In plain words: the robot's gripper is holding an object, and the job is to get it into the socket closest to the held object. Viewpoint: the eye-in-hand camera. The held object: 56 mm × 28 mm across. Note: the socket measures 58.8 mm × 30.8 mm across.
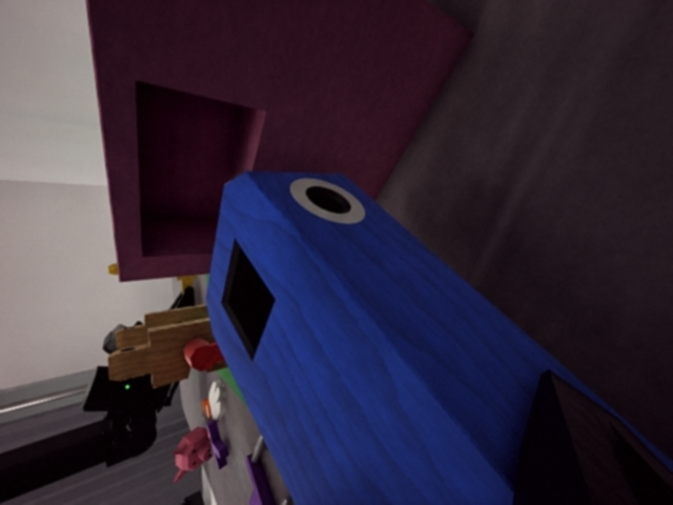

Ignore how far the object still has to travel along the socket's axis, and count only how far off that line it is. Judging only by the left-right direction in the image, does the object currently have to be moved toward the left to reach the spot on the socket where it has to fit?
Yes
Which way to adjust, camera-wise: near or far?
Near.
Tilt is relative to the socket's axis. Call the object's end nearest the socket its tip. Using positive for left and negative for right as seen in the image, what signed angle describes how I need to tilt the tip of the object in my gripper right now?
-10°
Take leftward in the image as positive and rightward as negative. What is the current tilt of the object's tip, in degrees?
10°
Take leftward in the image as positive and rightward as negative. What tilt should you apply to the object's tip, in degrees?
-10°
